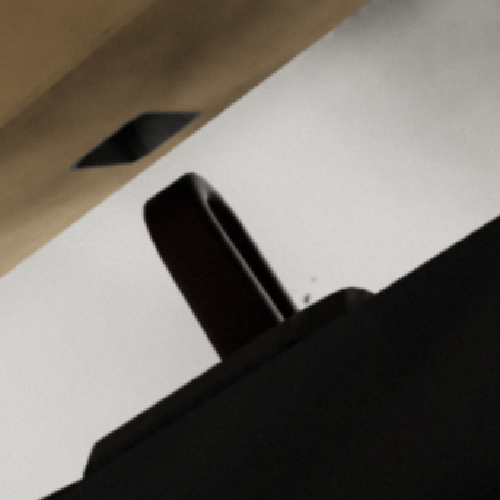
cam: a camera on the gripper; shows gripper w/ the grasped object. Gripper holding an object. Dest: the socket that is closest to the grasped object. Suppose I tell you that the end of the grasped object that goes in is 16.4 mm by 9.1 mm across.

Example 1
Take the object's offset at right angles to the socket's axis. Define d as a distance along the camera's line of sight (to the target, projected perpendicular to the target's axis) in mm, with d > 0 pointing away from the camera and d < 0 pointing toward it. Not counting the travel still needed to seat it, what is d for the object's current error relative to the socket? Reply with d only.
2.0
